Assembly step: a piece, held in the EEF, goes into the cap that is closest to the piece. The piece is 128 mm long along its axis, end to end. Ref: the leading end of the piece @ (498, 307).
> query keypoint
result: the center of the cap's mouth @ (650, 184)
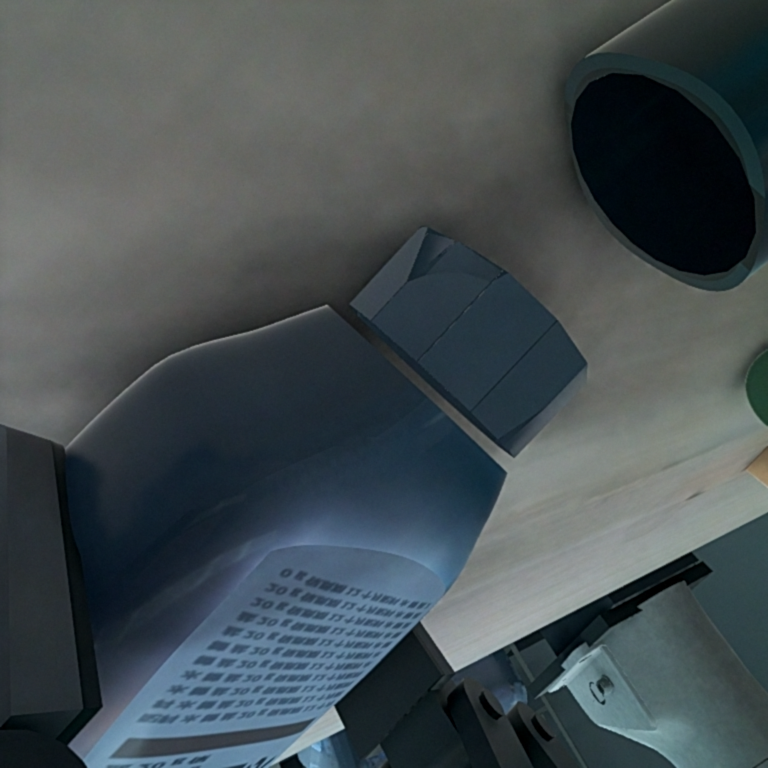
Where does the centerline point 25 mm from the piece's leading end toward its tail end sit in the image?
(391, 421)
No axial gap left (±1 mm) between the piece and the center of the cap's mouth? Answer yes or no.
no
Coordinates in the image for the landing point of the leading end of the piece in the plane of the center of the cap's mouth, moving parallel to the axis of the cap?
(651, 186)
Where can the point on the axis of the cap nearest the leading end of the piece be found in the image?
(496, 305)
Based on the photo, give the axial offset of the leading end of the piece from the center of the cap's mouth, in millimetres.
28.9
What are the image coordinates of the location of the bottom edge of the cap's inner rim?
(722, 273)
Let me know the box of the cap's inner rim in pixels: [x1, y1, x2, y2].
[572, 72, 754, 274]
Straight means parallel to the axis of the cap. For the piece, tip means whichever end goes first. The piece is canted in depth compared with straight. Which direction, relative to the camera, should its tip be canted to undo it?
Toward the camera
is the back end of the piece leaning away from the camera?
no
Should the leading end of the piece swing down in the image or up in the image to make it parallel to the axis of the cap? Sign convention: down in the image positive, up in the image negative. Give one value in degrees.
9
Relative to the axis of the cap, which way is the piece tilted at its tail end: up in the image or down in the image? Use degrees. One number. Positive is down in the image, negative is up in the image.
9
